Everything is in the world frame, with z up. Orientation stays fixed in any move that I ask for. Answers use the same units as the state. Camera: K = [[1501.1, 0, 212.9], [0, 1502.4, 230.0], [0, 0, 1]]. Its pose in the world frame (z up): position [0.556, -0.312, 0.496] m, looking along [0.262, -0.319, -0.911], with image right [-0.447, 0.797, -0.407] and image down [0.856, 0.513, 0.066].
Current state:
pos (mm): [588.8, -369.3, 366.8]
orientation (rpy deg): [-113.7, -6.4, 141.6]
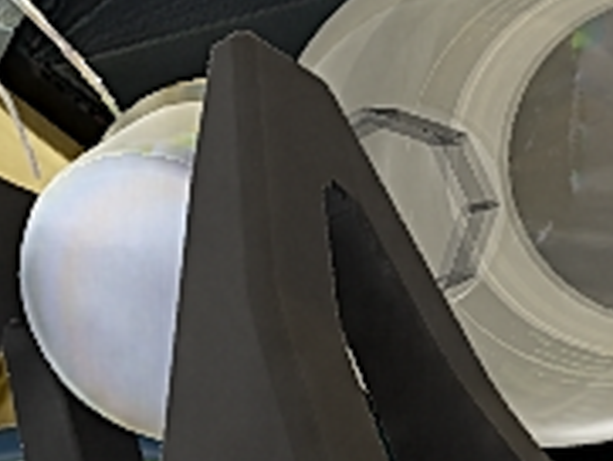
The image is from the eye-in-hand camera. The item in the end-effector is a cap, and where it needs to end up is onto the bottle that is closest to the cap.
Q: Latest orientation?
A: [-113.7, -6.4, 141.6]
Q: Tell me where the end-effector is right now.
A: [588.8, -369.3, 366.8]
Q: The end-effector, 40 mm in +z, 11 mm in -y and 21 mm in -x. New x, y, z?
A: [567.8, -380.3, 406.8]
